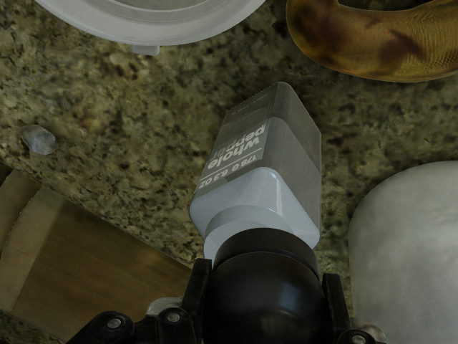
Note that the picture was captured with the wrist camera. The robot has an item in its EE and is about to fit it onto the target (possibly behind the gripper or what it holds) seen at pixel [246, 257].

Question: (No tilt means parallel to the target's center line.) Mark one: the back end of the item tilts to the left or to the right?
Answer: right
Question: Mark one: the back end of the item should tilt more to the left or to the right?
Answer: left
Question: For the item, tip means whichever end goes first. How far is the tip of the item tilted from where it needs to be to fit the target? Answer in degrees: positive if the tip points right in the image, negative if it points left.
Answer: -3°
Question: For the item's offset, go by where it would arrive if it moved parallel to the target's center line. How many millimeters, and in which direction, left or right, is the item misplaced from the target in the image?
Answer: 9.4 mm, right
